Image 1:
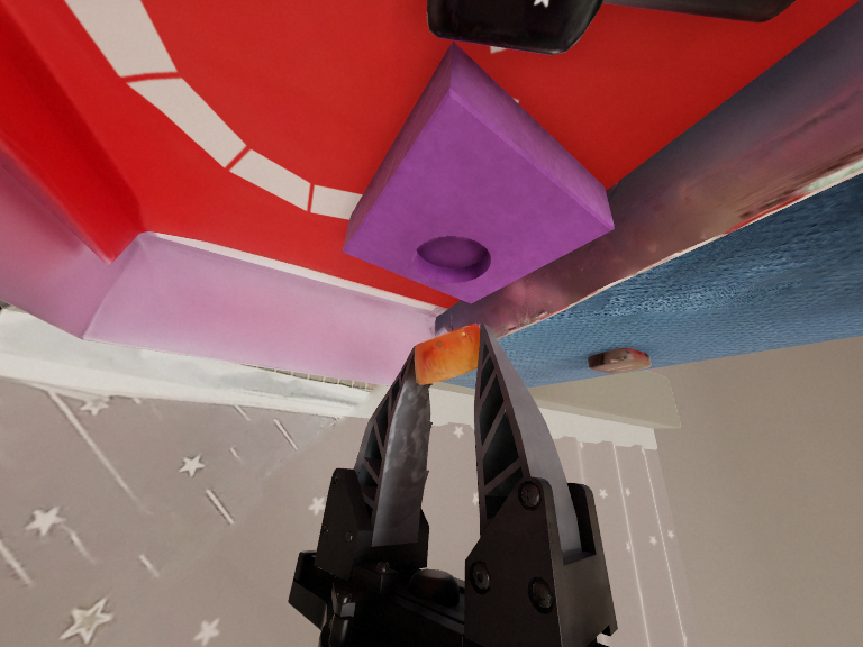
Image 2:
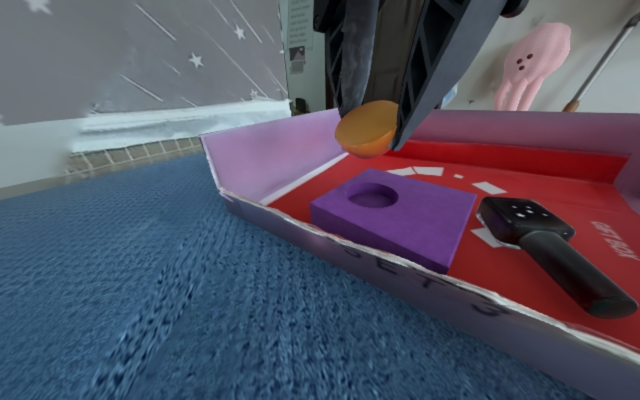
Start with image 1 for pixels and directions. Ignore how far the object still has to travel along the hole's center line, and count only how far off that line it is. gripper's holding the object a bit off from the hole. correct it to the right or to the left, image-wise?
to the right
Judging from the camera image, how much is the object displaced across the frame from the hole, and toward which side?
1 mm toward the left
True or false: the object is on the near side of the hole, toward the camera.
False
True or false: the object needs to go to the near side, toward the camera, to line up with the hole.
True
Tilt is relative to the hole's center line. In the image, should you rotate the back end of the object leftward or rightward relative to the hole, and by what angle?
Leftward, 22°
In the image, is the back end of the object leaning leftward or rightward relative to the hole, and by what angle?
Rightward, 22°
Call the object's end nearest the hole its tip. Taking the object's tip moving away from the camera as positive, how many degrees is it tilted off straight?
-23°
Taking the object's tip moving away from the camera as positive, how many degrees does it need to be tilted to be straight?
23°
